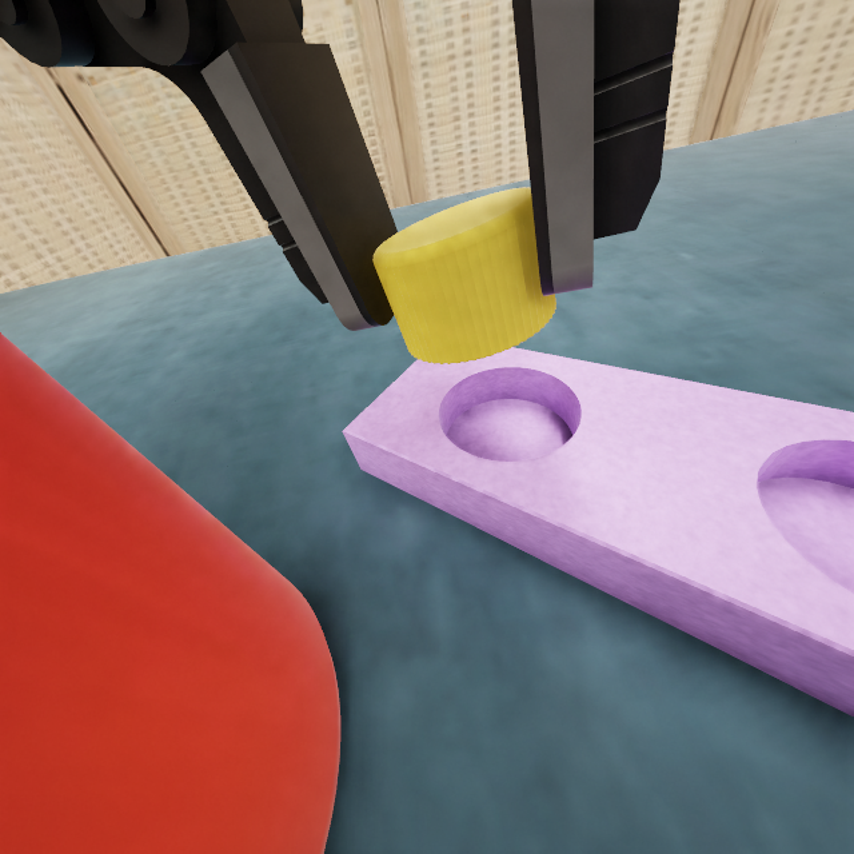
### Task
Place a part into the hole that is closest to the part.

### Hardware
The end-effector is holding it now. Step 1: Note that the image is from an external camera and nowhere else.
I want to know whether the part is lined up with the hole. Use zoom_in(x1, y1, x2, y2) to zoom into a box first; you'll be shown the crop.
zoom_in(280, 80, 720, 520)
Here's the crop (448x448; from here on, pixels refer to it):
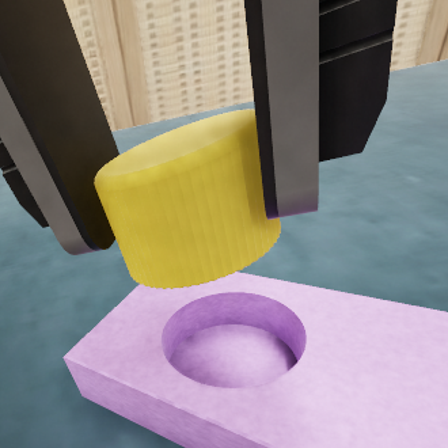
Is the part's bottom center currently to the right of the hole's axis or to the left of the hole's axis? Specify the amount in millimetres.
5.4 mm left
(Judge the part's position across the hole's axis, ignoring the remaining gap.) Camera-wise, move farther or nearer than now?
Nearer
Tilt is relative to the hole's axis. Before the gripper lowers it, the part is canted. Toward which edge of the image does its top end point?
Left
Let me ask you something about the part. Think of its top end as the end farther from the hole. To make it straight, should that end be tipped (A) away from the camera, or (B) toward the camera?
B
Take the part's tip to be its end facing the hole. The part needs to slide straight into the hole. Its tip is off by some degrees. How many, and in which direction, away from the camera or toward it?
4 degrees, toward the camera.
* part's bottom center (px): (200, 247)
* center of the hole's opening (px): (230, 333)
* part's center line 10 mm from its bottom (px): (187, 195)
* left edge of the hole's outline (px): (161, 337)
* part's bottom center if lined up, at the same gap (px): (229, 249)
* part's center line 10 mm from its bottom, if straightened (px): (196, 194)
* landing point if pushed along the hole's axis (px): (206, 329)
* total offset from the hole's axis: 5.8 mm
